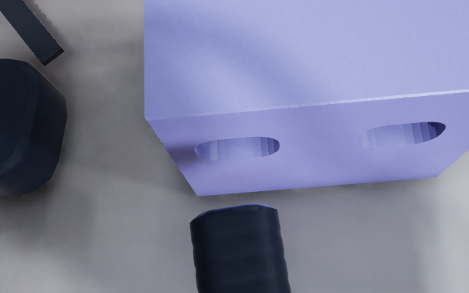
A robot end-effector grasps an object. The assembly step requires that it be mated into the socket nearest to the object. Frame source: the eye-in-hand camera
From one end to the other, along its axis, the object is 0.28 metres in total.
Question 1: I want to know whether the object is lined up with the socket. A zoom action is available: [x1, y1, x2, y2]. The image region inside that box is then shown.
[70, 43, 320, 293]
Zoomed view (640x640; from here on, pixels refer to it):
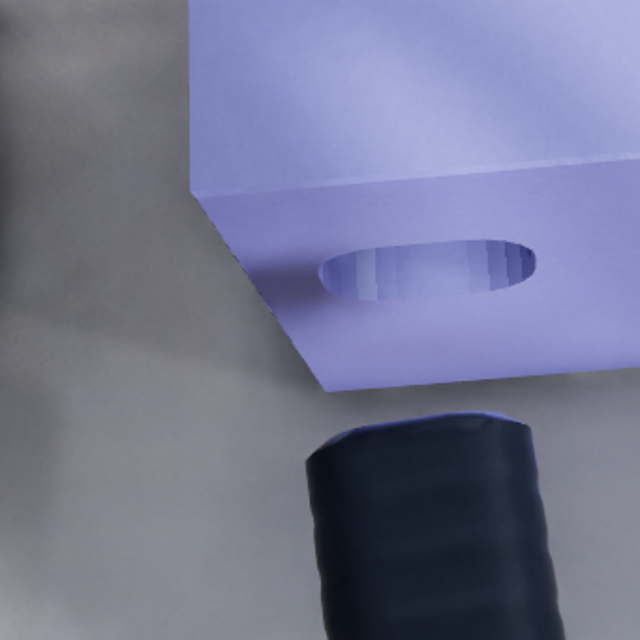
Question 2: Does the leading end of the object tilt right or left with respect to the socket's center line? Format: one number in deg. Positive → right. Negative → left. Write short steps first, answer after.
Leading end at (417,437)
20 mm back along its center line: (439,595)
If it were straight, that would be at (427,598)
The difference has a component of 13.0 px right
At about 8.15 px/mm, that's 13.0 / 8.15 = 1.6 mm
Its rear end leans asin(1.6 / 20) = 5° that way, so its leading end points left
Final answer: -5
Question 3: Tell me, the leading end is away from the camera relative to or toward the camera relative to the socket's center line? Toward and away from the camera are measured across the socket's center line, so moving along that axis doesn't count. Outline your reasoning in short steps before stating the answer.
Leading end at (417,437), socket at (428,272)
Gap along the axis ≈ 24.1 mm
Pushed straight in, it lands at (405,259)
Its miss has a component of 13.8 px toward the camera
Scale that way ≈ 2.32 px/mm
Offset = 13.8 / 2.32 = 5.9 mm
Final answer: toward
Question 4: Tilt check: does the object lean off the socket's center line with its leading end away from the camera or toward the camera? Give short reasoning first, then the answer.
If it were straight, the object would be seen about 79° from end-on
It's seen about 75° from end-on
Its rear end leans 79 - 75 = 4° toward the camera, so its leading end points away from the camera
Final answer: away
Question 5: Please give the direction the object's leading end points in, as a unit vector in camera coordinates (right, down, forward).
[-0.14, -0.91, 0.38]
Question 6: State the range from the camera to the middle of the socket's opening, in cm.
18.2 cm
